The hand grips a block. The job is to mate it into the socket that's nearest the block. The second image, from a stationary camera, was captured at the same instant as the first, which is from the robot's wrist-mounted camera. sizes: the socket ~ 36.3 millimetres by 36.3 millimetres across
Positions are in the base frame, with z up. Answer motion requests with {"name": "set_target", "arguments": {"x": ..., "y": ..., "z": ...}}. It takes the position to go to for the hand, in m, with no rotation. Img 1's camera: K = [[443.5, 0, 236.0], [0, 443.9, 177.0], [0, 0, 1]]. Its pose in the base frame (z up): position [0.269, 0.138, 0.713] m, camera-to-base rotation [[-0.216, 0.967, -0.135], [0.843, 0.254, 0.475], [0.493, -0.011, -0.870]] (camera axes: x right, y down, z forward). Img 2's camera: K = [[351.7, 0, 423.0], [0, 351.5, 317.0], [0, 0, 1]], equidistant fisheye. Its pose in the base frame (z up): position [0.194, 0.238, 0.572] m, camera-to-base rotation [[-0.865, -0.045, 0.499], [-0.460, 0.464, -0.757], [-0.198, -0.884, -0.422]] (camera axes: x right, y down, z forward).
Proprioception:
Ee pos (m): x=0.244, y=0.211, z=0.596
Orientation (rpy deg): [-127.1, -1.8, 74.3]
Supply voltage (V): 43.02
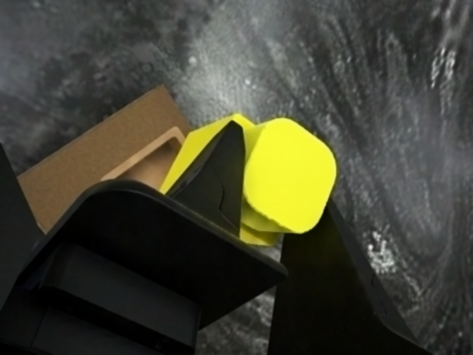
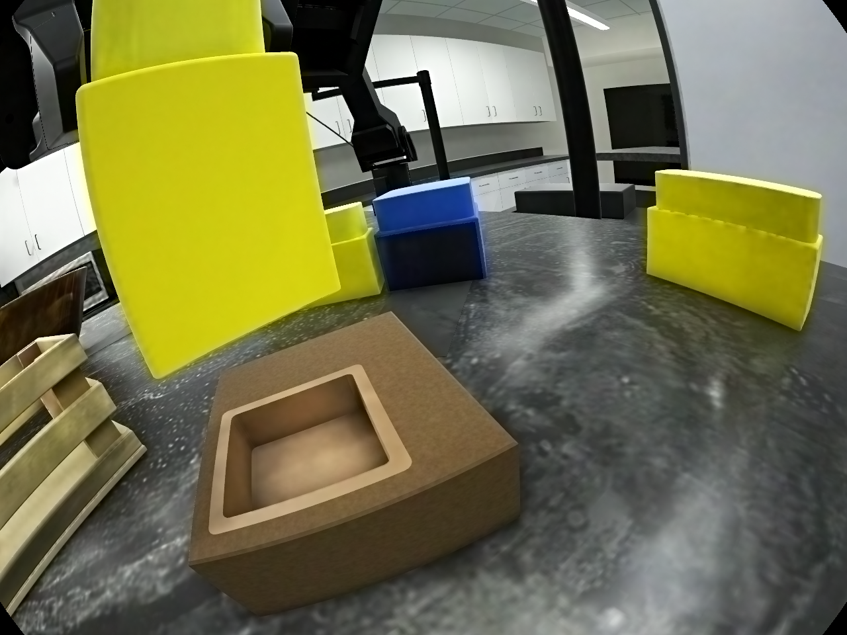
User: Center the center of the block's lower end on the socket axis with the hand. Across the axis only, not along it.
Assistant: {"name": "set_target", "arguments": {"x": 0.247, "y": 0.208, "z": 0.596}}

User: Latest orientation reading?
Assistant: [-127.1, -1.8, 74.3]

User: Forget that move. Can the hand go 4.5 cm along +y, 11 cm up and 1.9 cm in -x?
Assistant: {"name": "set_target", "arguments": {"x": 0.225, "y": 0.256, "z": 0.706}}
